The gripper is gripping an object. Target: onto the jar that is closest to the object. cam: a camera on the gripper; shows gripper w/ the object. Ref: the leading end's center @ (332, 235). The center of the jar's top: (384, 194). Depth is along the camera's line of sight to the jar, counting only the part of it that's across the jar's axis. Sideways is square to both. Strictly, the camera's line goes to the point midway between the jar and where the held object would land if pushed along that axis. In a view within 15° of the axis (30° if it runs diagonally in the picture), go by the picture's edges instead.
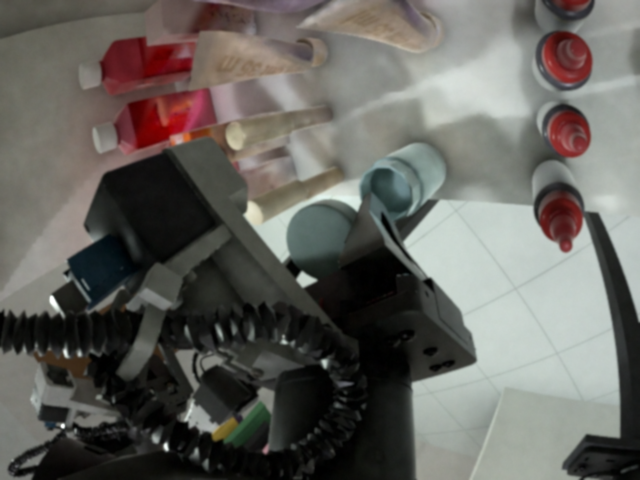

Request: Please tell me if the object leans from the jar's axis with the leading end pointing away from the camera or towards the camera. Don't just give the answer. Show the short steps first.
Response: If it were straight, the object would be seen about 44° from end-on
It's seen about 28° from end-on
Its back end leans 44 - 28 = 16° towards the camera, so its leading end points away from the camera
So: Away
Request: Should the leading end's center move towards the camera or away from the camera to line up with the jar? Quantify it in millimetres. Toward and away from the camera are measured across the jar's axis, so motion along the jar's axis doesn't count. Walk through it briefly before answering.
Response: Leading end at (332, 235), jar at (384, 194)
Gap along the axis ≈ 34.3 mm
Pushed straight on, it lands at (363, 213)
Its miss has a component of 28.7 px away from the camera
Scale that way ≈ 1.34 px/mm
Offset = 28.7 / 1.34 = 21.4 mm
So: Towards, 21.4 mm
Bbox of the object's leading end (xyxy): [298, 198, 369, 270]
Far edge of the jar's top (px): (365, 208)
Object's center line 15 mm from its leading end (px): (321, 244)
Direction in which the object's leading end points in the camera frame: [0.41, -0.30, 0.86]
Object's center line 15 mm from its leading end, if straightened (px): (316, 247)
